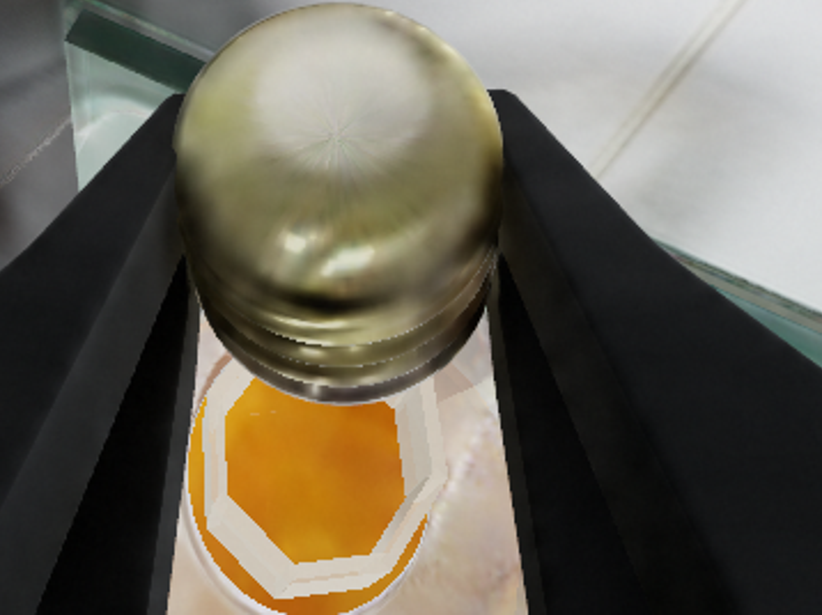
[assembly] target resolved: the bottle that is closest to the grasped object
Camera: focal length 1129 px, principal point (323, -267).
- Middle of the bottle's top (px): (327, 431)
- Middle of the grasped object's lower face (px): (343, 235)
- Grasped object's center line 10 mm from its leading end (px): (342, 187)
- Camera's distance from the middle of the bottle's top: 12.5 cm
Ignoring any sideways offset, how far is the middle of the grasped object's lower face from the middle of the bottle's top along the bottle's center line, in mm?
Hard to tell from nearly end-on: about 10 to 23 mm. A side view would settle it.
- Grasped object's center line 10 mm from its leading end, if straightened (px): (358, 197)
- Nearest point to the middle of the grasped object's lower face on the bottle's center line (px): (345, 401)
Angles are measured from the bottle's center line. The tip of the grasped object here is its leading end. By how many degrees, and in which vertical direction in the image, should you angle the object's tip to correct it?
5° up
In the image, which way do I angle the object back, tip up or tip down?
Tip up
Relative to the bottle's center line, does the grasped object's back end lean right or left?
Left
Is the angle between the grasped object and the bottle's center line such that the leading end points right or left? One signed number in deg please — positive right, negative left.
+8
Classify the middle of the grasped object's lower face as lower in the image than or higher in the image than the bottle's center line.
Higher
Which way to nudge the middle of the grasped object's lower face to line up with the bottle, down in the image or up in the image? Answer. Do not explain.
Down
